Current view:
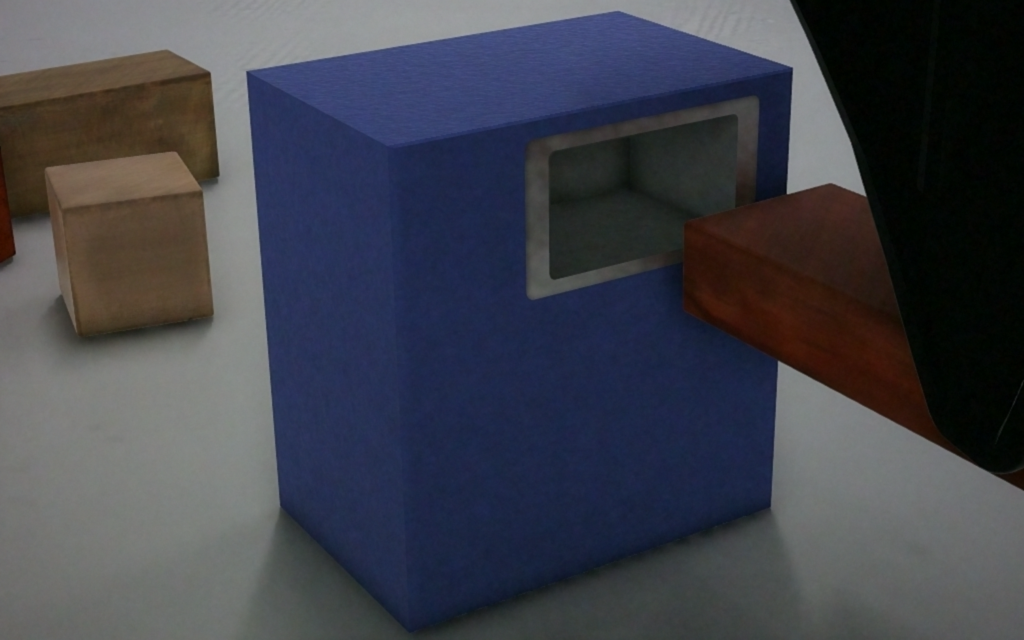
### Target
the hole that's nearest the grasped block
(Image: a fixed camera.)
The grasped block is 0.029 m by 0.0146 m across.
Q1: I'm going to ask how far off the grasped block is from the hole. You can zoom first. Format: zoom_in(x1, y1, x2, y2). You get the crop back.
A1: zoom_in(444, 0, 1024, 580)
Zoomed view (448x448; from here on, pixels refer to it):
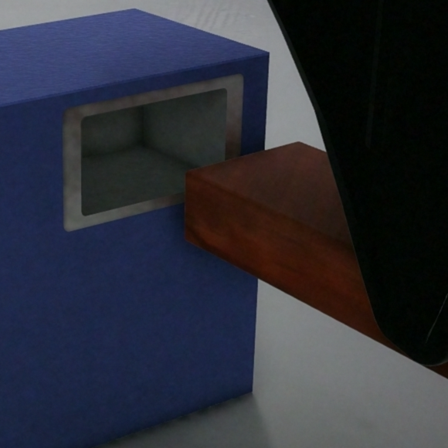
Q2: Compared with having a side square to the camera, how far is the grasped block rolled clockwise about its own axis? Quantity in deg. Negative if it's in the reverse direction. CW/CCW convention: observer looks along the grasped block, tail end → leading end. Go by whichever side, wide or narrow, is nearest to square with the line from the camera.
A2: -31
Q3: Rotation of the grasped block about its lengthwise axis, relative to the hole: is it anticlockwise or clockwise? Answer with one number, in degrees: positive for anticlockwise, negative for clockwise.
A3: 1
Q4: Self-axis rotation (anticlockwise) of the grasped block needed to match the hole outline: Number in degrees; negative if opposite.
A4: -1
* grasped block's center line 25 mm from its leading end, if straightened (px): [329, 229]
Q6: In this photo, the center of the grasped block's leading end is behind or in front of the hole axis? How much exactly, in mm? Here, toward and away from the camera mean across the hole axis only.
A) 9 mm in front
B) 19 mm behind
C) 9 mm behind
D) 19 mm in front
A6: B
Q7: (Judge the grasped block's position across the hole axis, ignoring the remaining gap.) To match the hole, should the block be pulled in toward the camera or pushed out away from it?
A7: Pulled in
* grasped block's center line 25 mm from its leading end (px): [329, 229]
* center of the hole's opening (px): [155, 151]
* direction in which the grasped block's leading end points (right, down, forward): [-0.53, -0.33, 0.78]
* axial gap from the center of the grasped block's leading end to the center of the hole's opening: 6 mm
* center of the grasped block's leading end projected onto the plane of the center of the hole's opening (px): [223, 180]
